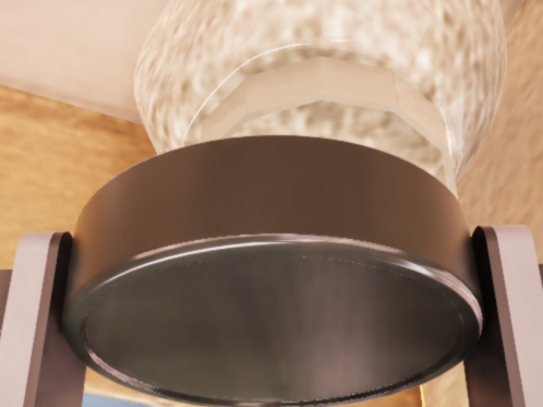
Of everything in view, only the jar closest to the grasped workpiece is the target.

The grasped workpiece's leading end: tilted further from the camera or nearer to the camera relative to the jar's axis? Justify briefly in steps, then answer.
If it were straight, the grasped workpiece would be seen about 47° from end-on
It's seen about 60° from end-on
Its back end leans 60 - 47 = 13° further from the camera, so its leading end points nearer to the camera
Answer: nearer

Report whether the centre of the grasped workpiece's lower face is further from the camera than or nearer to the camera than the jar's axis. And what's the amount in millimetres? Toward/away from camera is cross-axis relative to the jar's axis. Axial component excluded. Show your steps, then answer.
Leading end at (268, 257), jar at (320, 207)
Gap along the axis ≈ 32.7 mm
Pushed straight on, it lands at (270, 138)
Its miss has a component of 70.7 px nearer to the camera
Scale that way ≈ 3.61 px/mm
Offset = 70.7 / 3.61 = 19.6 mm
Answer: nearer, 19.6 mm

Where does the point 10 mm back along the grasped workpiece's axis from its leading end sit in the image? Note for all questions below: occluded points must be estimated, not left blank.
(269, 310)

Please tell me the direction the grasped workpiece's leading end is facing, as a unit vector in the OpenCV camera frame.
[0.02, -0.87, 0.49]

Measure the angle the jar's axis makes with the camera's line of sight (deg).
43 degrees
